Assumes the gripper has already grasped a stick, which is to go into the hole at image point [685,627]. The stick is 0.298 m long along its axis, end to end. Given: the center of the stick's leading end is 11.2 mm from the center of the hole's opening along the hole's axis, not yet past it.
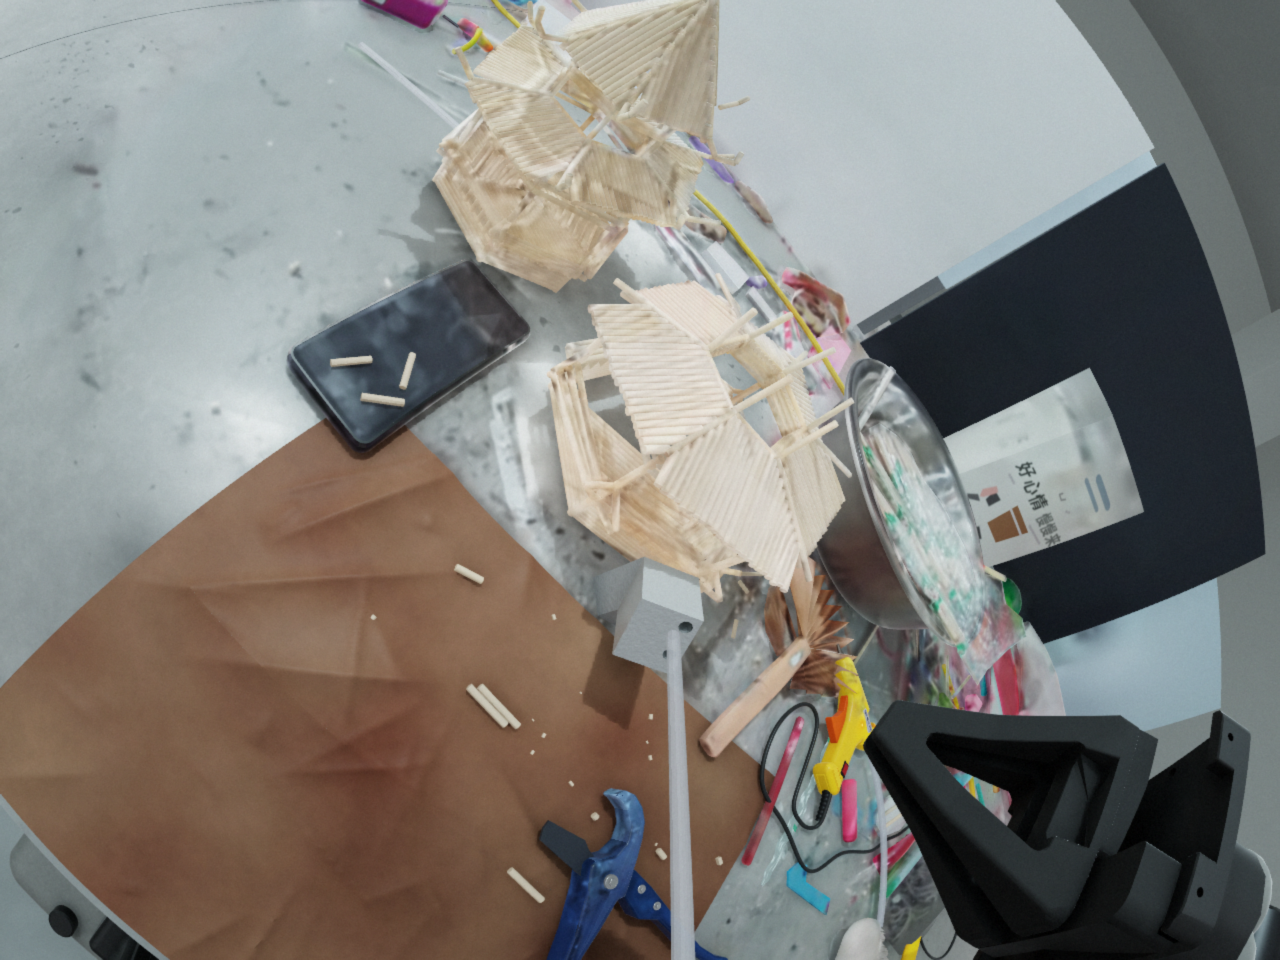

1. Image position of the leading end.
(673, 635)

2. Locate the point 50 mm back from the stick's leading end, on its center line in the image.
(675, 700)

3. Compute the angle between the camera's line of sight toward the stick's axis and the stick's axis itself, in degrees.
36.6°

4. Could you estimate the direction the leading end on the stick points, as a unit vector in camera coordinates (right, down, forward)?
[0.03, -0.35, 0.94]

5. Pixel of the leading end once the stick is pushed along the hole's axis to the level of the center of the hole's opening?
(672, 622)

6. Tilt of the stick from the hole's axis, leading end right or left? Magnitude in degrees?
left, 0.4°

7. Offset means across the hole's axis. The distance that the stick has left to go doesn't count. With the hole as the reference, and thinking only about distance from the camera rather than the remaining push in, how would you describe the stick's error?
Closer to the camera than the target

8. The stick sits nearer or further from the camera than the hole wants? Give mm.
Nearer, 3 mm.

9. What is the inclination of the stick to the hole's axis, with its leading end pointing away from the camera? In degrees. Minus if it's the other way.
-0.3
